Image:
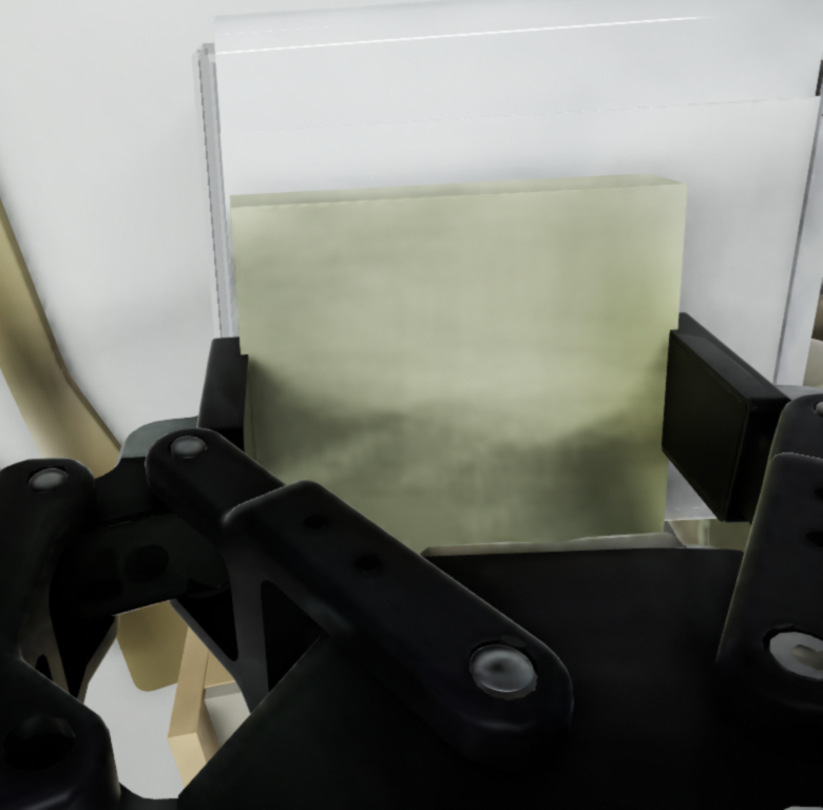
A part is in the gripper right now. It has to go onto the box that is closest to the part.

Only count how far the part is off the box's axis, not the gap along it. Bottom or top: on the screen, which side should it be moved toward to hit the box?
top
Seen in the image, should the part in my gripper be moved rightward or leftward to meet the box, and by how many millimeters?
Rightward, 16 mm
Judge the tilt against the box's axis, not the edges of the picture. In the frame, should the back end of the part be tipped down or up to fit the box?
down
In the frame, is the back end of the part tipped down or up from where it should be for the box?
up
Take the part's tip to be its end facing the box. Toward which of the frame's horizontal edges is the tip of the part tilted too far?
Toward the bottom edge
